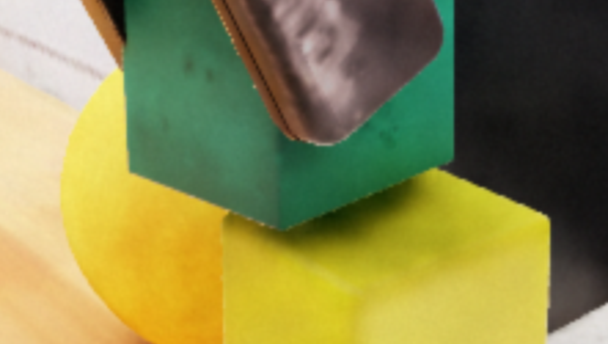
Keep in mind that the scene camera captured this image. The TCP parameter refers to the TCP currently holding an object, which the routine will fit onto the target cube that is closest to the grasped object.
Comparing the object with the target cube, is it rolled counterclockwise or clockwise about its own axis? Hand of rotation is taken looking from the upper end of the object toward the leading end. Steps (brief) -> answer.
Across its leading end, its midline runs from (198, 202) to (376, 138)
Matched to the target cube, that would run from (189, 198) to (385, 141)
So it's rolled about 8° counterclockwise
So: counterclockwise
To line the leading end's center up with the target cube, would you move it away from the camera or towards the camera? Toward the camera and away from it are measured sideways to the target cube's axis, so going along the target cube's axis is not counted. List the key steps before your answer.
Leading end at (294, 167), target cube at (388, 210)
Gap along the axis ≈ 2.6 mm
Pushed straight on, it lands at (294, 187)
Its miss has a component of 27.8 px away from the camera
Scale that way ≈ 3.14 px/mm
Offset = 27.8 / 3.14 = 8.9 mm
So: towards
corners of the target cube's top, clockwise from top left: (218, 207), (407, 151), (555, 213), (361, 290)
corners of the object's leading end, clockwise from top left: (125, 174), (304, 117), (456, 161), (281, 234)
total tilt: 1°
